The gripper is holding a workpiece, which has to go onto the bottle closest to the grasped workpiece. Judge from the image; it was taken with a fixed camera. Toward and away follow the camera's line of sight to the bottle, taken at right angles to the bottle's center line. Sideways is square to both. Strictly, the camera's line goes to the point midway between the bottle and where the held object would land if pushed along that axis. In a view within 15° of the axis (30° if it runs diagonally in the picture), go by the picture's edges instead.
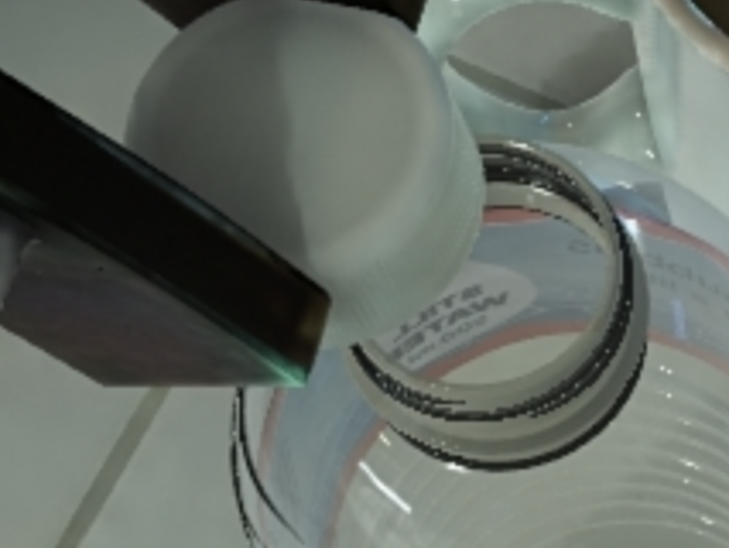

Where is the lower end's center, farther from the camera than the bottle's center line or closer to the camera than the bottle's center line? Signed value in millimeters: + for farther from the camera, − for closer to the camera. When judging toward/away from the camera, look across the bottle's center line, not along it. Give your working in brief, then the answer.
Lower end at (324, 200), bottle at (477, 261)
Gap along the axis ≈ 10.3 mm
Pushed straight on, it lands at (347, 249)
Its miss has a component of 56.5 px farther from the camera
Scale that way ≈ 10.98 px/mm
Offset = 56.5 / 10.98 = 5.1 mm
Answer: 5.1

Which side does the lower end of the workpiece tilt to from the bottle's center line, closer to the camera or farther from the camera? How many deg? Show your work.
Lower end at (324, 200)
10 mm back along its center line: (294, 146)
If it were straight, that would be at (300, 147)
The difference has a component of 3.7 px farther from the camera
At about 11.91 px/mm, that's 3.7 / 11.91 = 0.3 mm
Its tail end leans asin(0.3 / 10) = 2° that way, so its lower end points closer to the camera
Answer: closer, 2 deg

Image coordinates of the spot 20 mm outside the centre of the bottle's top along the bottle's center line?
(444, 162)

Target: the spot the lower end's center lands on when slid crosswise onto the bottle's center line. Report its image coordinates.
(461, 212)

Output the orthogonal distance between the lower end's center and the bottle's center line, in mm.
11.0 mm
